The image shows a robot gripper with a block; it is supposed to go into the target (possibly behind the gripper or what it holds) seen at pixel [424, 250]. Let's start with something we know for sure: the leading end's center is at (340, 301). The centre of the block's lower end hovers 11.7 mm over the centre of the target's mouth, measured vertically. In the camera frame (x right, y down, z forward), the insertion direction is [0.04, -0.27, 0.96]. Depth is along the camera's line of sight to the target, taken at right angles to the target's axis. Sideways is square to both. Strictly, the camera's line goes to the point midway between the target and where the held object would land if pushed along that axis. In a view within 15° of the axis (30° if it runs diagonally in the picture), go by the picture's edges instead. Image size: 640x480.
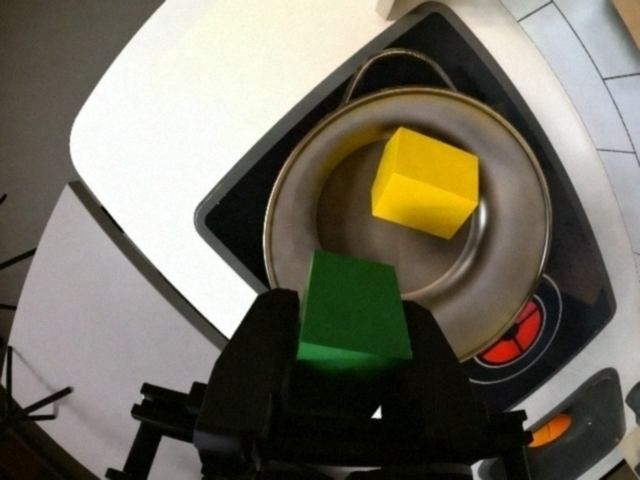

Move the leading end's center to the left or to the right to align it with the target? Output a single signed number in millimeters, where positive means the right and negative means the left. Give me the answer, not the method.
35.0

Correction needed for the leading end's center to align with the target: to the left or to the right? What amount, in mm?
right, 35.0 mm

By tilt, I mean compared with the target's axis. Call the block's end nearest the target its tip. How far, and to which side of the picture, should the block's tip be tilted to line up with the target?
7.6° to the left

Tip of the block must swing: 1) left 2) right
1

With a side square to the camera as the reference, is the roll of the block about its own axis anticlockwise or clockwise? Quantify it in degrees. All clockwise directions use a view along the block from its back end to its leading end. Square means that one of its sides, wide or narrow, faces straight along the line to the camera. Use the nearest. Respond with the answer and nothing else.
clockwise, 13.3 degrees

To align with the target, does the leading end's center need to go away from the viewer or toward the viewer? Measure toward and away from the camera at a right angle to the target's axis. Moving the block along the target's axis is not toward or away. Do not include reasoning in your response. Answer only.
toward

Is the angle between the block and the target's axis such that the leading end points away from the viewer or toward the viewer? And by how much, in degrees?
toward, 12.8 degrees

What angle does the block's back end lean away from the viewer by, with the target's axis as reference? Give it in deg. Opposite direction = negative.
12.8
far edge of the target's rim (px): (458, 360)
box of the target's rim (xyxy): [269, 93, 548, 372]
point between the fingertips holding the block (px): (342, 316)
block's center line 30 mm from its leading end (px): (338, 372)
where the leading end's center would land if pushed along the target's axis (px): (339, 287)
